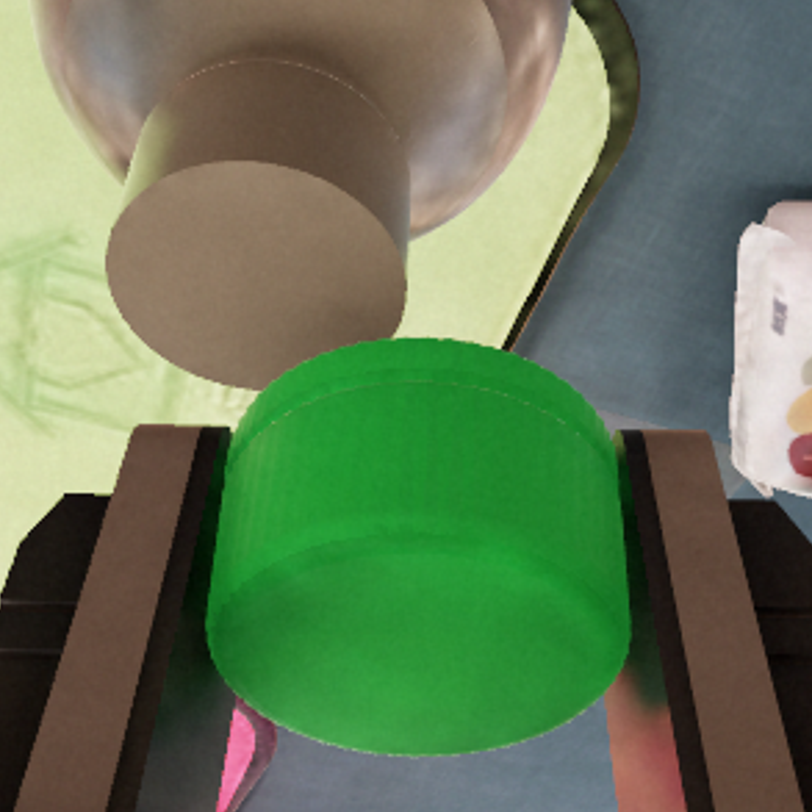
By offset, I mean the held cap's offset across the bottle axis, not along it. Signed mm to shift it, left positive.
15 mm

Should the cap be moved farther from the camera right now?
No

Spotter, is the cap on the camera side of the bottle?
No

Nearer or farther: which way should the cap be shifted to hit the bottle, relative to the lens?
Nearer
